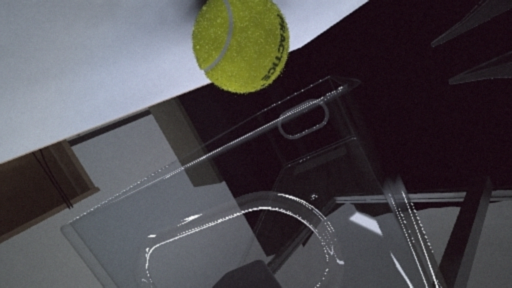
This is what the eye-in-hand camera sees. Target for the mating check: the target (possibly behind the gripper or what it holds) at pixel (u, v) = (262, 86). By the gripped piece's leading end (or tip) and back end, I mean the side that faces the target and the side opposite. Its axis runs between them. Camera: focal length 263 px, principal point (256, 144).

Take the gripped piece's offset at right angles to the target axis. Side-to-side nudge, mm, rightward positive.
3 mm
